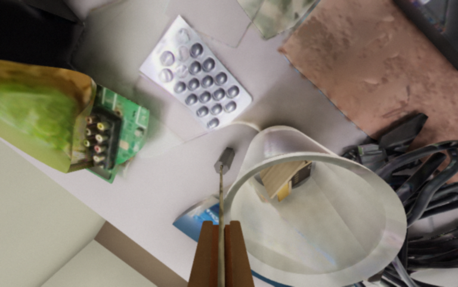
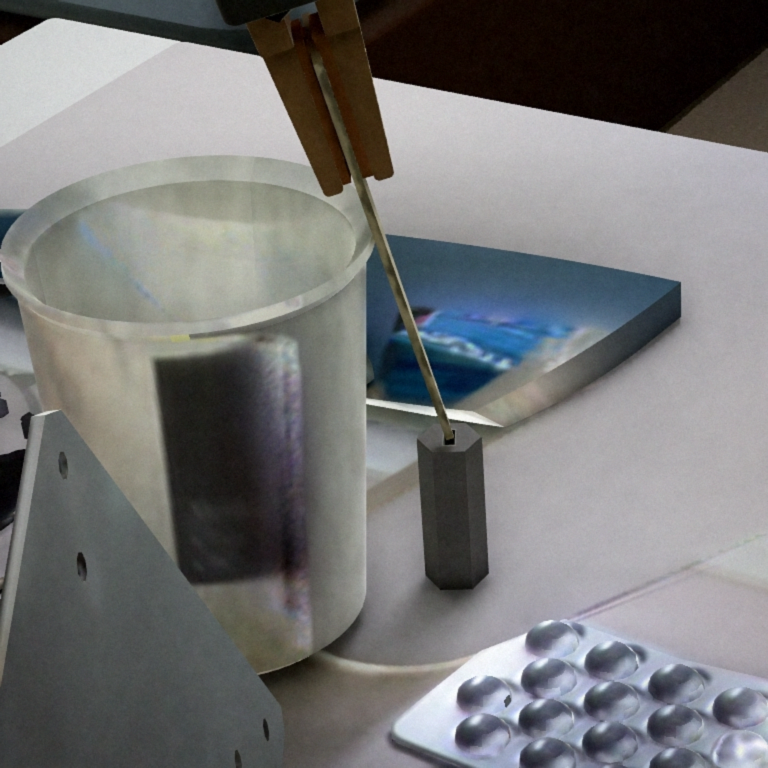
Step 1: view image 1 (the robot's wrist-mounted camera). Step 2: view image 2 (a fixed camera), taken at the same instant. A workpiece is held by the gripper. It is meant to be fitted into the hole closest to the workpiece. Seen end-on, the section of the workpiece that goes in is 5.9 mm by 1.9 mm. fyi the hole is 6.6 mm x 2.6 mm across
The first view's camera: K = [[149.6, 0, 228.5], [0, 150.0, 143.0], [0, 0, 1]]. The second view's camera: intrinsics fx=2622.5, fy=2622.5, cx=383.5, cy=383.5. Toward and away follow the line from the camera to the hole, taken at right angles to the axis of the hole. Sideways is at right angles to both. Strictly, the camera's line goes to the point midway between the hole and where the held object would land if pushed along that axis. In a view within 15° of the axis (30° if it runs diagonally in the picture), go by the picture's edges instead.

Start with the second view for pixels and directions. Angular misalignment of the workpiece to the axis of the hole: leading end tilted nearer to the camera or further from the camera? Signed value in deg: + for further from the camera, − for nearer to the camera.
+7
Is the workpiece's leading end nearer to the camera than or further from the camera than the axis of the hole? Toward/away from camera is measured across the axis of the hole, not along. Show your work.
The second view: leading end at (449, 437), hole at (449, 437)
The first view: leading end at (221, 166), hole at (221, 168)
Let g be the gap along the axis, d the offset away from the second view's camera, and s the offset to the right in the second view
s ≈ 0.2 mm
In the second view it looks -0.1 mm out along the axis: 0.86 g + 0.51 d = -0.1
In the first view it looks -1.5 mm out along the axis: 0.52 g + 0.82 d + 0.25 s = -1.5
Solving: g = 1.6 mm, d = -2.9 mm
Answer: nearer
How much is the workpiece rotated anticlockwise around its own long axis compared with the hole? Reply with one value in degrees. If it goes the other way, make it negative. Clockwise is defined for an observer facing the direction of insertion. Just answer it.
+9
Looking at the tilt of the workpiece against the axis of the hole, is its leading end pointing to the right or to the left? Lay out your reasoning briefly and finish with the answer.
Leading end at (449, 437)
50 mm back along its center line: (389, 264)
If it were straight, that would be at (438, 243)
The difference has a component of 50.1 px to the left
At about 4.54 px/mm, that's 50.1 / 4.54 = 11.0 mm
Its back end leans asin(11.0 / 50) = 13° that way, so its leading end points to the right
Answer: right
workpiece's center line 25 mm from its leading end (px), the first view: (221, 179)
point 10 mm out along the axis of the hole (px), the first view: (218, 173)
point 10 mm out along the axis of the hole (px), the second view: (447, 400)
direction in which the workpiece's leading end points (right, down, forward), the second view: [0.28, 0.77, 0.57]
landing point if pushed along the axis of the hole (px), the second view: (450, 444)
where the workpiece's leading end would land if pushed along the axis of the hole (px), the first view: (221, 165)
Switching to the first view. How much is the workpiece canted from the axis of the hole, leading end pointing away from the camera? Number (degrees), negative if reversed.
+10
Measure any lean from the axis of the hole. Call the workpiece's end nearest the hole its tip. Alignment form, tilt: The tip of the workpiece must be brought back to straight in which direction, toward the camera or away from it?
The tip must be brought back 10° toward the camera.
